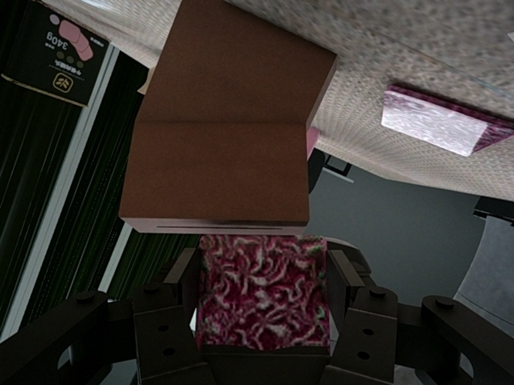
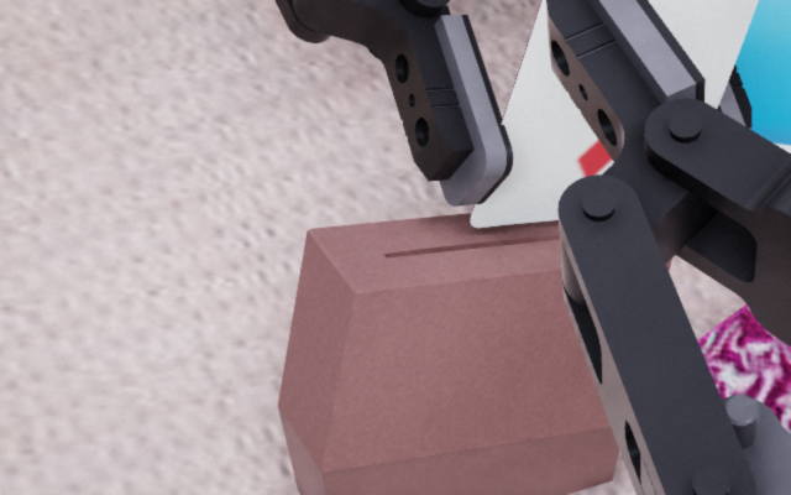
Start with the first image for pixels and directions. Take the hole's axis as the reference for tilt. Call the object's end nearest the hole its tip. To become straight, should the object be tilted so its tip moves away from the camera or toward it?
It should be tilted so its tip moves away from the camera.
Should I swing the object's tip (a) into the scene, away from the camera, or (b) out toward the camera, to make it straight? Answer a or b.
a
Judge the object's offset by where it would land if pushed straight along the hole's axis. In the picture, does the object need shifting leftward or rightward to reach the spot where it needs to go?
It needs shifting leftward.
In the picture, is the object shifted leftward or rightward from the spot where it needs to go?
It's shifted rightward.
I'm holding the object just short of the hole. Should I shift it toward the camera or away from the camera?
I should shift it away from the camera.
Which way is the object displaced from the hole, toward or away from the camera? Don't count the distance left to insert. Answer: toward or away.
toward
